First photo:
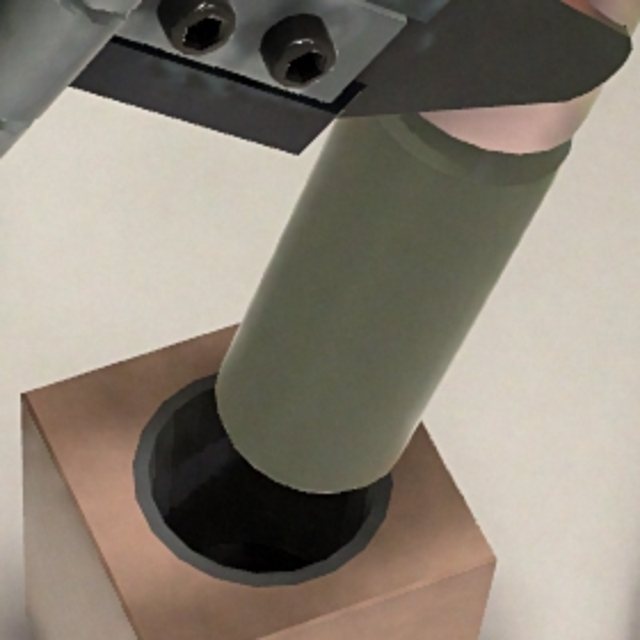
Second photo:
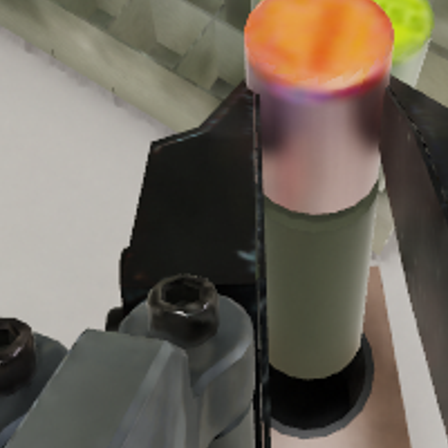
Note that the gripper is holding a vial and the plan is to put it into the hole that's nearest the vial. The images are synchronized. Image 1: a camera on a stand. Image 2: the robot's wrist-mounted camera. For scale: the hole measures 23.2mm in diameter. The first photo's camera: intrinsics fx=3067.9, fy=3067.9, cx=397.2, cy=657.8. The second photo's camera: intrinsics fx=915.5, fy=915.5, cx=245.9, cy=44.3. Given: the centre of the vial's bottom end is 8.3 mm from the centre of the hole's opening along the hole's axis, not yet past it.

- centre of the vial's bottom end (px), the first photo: [305, 422]
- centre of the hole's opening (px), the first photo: [263, 474]
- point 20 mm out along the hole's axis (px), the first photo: [275, 364]
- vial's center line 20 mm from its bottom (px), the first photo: [370, 294]
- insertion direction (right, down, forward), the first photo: [-0.10, 0.48, 0.87]
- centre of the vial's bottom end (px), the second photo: [307, 334]
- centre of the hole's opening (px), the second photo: [305, 365]
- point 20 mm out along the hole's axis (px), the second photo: [311, 339]
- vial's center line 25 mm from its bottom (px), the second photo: [310, 258]
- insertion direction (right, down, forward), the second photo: [0.00, 0.52, 0.85]
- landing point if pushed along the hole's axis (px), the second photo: [305, 344]
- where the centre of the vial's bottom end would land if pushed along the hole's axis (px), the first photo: [299, 467]

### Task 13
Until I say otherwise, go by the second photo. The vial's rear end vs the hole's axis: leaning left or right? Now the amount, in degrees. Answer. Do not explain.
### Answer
1 degree left

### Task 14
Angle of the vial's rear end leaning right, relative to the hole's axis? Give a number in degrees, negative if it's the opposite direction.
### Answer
-1

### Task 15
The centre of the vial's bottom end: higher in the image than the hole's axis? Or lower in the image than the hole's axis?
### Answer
higher

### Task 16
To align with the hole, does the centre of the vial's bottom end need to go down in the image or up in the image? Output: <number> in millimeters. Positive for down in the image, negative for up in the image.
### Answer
3.9

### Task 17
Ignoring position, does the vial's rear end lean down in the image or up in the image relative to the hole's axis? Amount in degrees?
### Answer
15 degrees up

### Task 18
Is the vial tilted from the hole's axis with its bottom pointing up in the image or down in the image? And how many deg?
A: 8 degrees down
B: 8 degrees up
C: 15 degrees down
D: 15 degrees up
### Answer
C

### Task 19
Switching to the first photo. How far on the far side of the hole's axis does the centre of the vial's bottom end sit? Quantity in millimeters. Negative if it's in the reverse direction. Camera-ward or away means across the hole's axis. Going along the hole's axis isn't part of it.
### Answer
1.4

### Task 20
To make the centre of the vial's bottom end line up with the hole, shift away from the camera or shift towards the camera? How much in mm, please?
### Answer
1.4 mm towards
